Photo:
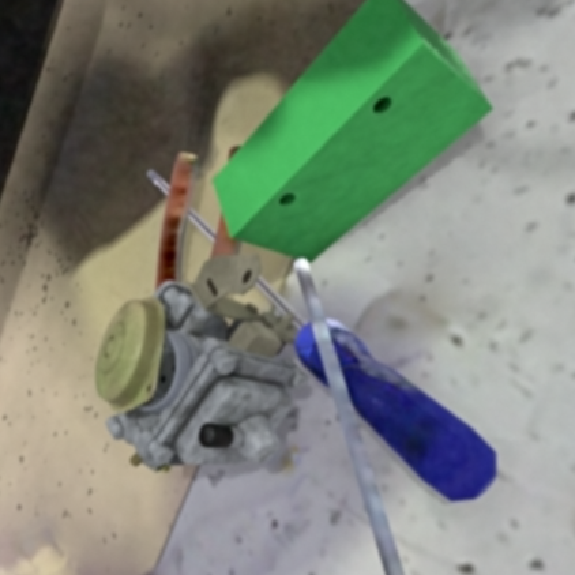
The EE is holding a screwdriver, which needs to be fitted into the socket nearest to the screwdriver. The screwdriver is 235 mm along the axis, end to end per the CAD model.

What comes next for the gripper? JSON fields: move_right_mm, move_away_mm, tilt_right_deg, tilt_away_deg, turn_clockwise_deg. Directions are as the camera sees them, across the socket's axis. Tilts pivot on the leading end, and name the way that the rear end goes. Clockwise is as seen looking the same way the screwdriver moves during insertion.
{"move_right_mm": 4.1, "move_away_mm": -8.0, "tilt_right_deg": 4, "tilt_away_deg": 9, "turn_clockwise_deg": 0}

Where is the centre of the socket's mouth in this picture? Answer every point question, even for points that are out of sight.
(287, 199)

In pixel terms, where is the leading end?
(300, 261)

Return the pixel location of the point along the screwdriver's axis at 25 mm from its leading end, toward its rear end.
(313, 309)

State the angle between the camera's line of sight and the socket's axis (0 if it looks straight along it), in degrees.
51.7

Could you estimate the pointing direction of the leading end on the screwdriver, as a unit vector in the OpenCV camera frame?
[-0.17, -0.83, 0.53]

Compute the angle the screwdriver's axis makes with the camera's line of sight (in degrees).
49.7

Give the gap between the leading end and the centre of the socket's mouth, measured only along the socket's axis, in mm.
26

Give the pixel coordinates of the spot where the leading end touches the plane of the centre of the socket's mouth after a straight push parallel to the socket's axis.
(282, 214)

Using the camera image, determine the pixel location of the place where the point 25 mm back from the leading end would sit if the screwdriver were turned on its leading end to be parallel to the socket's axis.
(319, 312)
